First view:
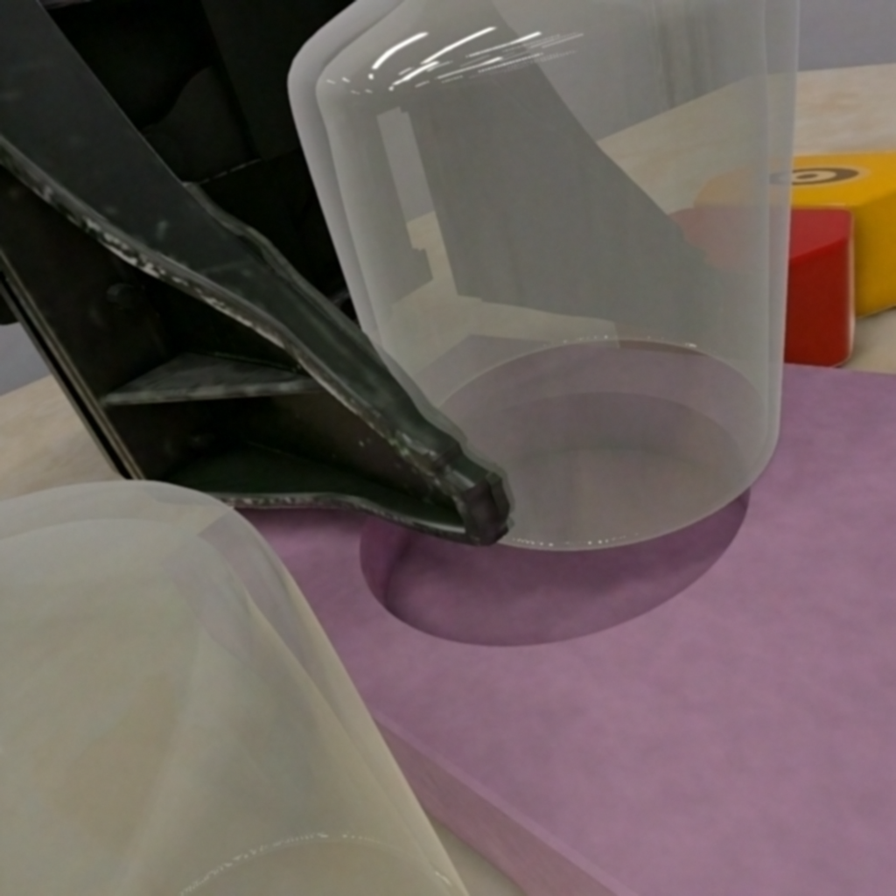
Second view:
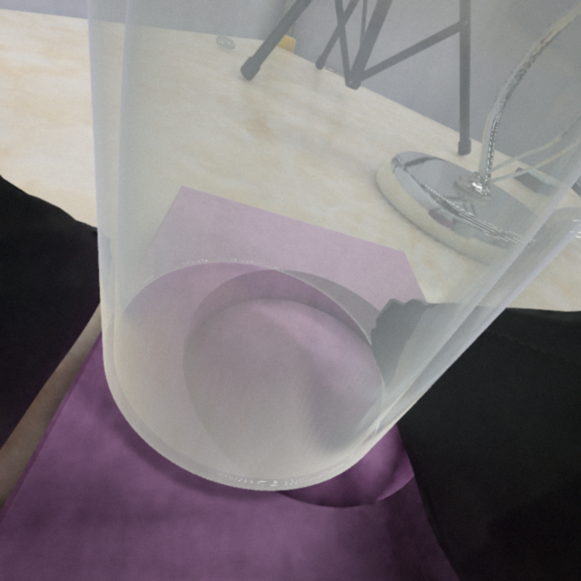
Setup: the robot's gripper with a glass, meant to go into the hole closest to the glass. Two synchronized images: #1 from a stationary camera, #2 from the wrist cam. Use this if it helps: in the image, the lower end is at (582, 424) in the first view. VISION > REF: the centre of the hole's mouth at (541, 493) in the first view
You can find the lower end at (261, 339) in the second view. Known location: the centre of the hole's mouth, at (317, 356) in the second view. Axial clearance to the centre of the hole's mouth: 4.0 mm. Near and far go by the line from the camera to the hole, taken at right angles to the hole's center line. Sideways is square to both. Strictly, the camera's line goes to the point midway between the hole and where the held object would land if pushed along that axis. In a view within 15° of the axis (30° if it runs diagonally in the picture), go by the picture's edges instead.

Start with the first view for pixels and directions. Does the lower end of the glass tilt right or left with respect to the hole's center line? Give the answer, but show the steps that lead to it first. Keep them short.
Lower end at (582, 424)
50 mm back along its center line: (543, 153)
If it were straight, that would be at (516, 156)
The difference has a component of 25.9 px right
At about 6.7 px/mm, that's 25.9 / 6.7 = 3.9 mm
Its top leans asin(3.9 / 50) = 4° that way, so its lower end points left
=> Left

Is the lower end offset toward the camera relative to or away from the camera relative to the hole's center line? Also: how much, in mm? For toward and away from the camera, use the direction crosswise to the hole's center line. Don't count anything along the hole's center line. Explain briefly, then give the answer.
The first view: lower end at (582, 424), hole at (541, 493)
The second view: lower end at (261, 339), hole at (317, 356)
Let g be the gap along the axis, d the offset away from the first view's camera, and s the offset to the right in the first view
s ≈ 10.5 mm
In the first view it looks 10.5 mm out along the axis: 0.81 g + 0.58 d - 0.03 s = 10.5
In the second view it looks -4.5 mm out along the axis: 0.67 g - 0.72 d + 0.2 s = -4.5
Solving: g = 4.1 mm, d = 13.0 mm
=> 13.0 mm away

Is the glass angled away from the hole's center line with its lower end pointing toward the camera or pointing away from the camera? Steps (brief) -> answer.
Lower end at (582, 424)
50 mm back along its center line: (543, 153)
If it were straight, that would be at (516, 156)
The difference has a component of 3.9 px toward the camera
At about 1.3 px/mm, that's 3.9 / 1.3 = 3.0 mm
Its top leans asin(3.0 / 50) = 3° that way, so its lower end points away from the camera
=> Away
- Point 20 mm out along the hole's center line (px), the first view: (513, 399)
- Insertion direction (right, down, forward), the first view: [0.30, 0.81, 0.50]
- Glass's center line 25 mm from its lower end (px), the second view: (292, 257)
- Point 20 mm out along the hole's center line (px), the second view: (349, 307)
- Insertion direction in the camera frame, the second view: [-0.32, 0.69, 0.65]
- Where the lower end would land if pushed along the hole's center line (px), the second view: (257, 349)
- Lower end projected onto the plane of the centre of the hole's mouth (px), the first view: (586, 441)
